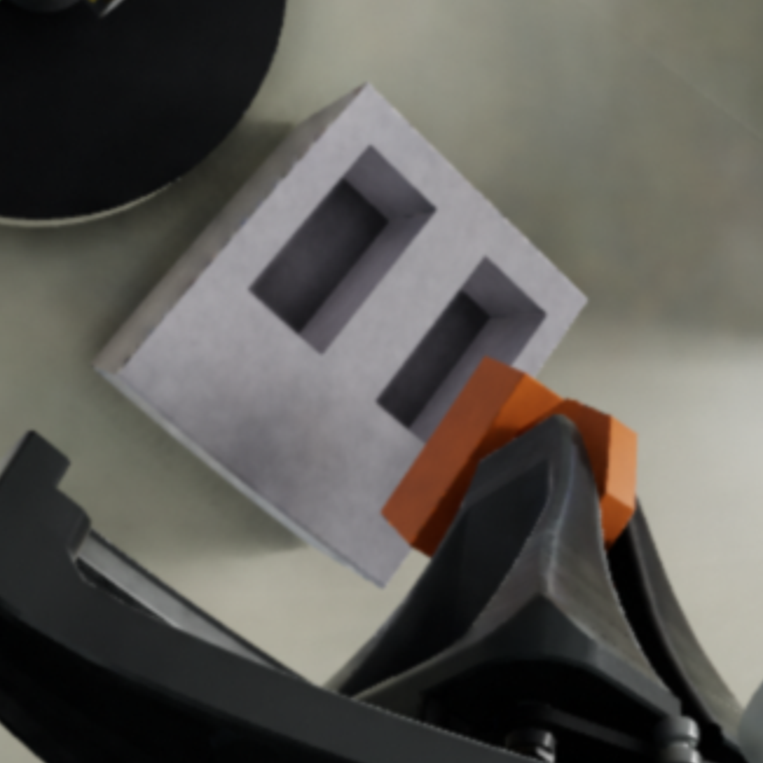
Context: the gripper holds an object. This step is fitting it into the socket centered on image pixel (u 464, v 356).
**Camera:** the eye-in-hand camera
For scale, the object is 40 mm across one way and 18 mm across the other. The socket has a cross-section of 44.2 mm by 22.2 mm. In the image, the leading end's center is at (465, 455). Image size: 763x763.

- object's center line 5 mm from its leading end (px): (473, 461)
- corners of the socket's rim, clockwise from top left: (485, 255), (547, 314), (444, 460), (374, 401)
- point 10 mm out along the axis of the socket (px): (484, 357)
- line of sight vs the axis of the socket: 26.3 degrees
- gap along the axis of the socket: 21.5 mm
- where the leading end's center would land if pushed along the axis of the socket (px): (423, 445)
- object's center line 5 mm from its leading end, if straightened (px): (476, 457)
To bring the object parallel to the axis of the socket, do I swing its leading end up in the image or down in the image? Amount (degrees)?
down, 9.1 degrees
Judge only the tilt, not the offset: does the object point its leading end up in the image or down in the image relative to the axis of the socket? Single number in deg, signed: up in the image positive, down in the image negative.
+9.1
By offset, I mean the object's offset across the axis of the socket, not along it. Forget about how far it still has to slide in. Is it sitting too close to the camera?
Yes
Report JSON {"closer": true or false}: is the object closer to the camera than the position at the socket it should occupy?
{"closer": true}
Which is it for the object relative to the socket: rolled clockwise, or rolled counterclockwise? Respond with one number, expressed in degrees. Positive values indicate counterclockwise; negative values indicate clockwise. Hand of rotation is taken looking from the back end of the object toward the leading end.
+6.7
